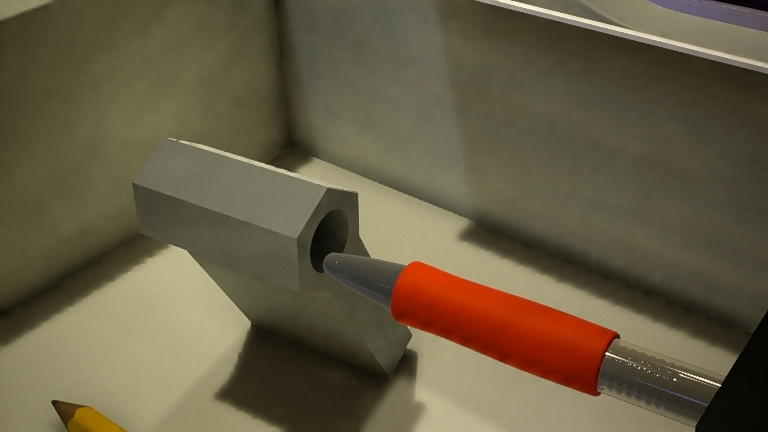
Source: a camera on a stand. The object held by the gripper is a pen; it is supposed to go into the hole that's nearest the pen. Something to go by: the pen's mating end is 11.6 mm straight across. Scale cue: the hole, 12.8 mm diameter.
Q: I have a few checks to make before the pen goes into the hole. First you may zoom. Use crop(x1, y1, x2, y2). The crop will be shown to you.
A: crop(220, 70, 550, 400)
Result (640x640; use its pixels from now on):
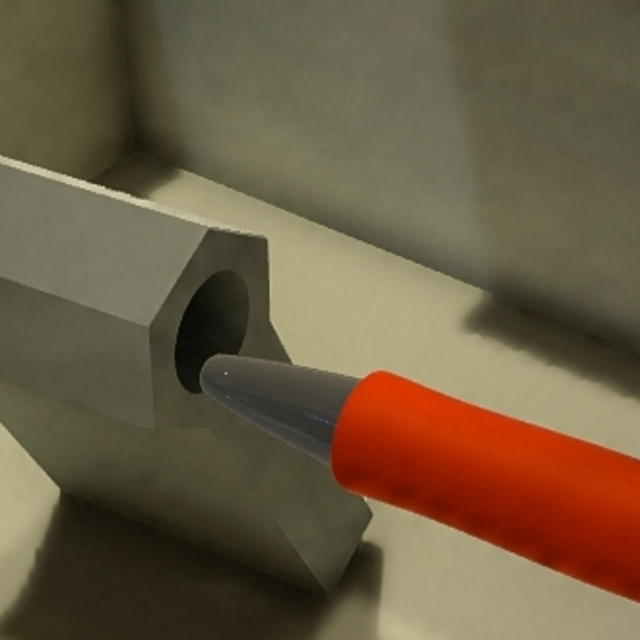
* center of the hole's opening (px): [212, 332]
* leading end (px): [209, 372]
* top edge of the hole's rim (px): [233, 271]
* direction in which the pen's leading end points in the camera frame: [-0.84, -0.28, 0.46]
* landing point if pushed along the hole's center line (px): [186, 364]
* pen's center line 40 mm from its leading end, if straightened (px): [584, 503]
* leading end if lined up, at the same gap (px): [235, 339]

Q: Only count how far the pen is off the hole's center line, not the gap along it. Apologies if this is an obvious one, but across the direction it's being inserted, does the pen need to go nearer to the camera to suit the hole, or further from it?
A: further

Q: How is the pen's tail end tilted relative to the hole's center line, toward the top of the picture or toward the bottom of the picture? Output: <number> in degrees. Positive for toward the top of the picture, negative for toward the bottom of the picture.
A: -1

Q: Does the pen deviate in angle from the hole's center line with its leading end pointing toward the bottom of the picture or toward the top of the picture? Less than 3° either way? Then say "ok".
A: ok
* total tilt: 1°
